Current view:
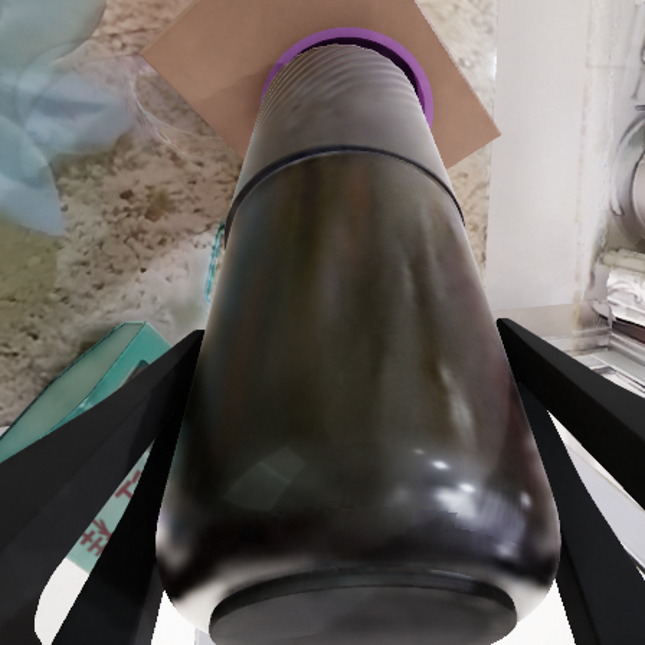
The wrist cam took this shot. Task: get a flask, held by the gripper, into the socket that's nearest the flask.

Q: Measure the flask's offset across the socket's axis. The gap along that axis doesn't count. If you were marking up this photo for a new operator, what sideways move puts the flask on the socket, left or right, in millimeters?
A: Right, 3.5 mm
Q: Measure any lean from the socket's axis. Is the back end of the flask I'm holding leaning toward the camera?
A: No.
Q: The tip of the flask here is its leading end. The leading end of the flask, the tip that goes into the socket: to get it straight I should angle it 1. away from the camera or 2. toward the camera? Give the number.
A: 1
